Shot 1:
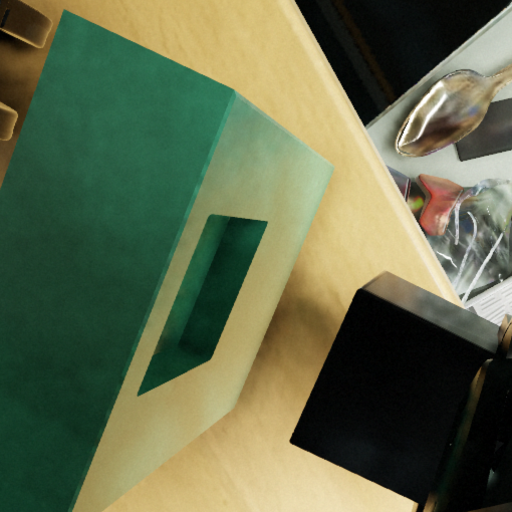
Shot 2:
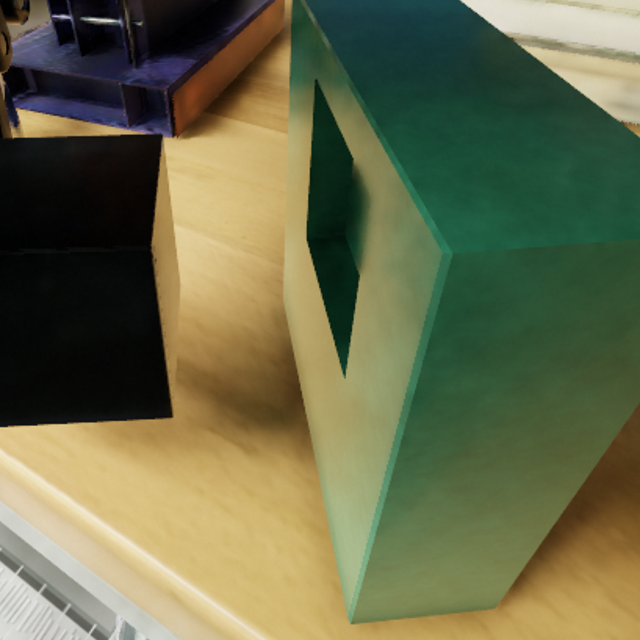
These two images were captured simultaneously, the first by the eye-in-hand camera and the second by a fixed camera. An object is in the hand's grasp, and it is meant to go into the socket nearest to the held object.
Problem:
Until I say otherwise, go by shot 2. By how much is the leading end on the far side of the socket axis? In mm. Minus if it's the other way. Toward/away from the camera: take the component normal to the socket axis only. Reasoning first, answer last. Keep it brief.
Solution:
Shot 2: leading end at (170,269), socket at (329,224)
Shot 1: leading end at (339,346), socket at (210,298)
Let g be the gap along the axis, d the offset away from shot 2's camera, and s the offset downward in shot 2
s ≈ 7.1 mm
In shot 2 it looks 34.9 mm out along the axis: 0.98 g + 0.21 d - 0.01 s = 34.9
In shot 1 it looks -2.0 mm across the axis (down is positive): 0.59 d - 0.81 s = -2.0
Solving: g = 34.3 mm, d = 6.4 mm
Final answer: 6.4
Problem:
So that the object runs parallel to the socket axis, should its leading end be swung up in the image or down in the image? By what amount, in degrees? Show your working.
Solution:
Leading end at (170,269)
30 mm back along its center line: (31,277)
If it were straight, that would be at (30,280)
The difference has a component of 2.4 px up in the image
At about 4.65 px/mm, that's 2.4 / 4.65 = 0.5 mm
Its tail end leans asin(0.5 / 30) = 1° that way, so its leading end points down in the image
Final answer: up, 1°
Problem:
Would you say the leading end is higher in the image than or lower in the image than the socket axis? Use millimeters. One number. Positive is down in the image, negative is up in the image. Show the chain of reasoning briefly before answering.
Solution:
Leading end at (170,269), socket at (329,224)
Gap along the axis ≈ 34.4 mm
Pushed straight in, it lands at (326,257)
Its miss has a component of 32.9 px down in the image
Scale that way ≈ 4.65 px/mm
Offset = 32.9 / 4.65 = 7.1 mm
Final answer: 7.1
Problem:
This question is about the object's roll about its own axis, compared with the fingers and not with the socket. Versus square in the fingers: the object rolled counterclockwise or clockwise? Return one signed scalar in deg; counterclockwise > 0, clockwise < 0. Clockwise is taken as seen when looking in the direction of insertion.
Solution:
-1
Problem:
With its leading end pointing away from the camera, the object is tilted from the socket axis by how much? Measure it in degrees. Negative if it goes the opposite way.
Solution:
-1
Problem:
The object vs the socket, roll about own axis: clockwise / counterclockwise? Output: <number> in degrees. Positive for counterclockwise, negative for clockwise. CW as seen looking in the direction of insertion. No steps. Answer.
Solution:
4
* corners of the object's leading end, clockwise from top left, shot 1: (358,286), (381,268), (325,390), (286,443)
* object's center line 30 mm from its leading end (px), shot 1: (435,391)
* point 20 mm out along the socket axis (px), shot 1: (282,329)
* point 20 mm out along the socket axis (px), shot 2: (234,231)
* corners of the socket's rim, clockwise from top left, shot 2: (315,76), (371,196), (344,380), (305,239)
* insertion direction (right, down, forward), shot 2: [1.00, -0.07, 0.05]
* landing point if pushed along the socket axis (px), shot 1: (223,295)
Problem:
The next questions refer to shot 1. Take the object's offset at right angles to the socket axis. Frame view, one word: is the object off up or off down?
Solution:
up
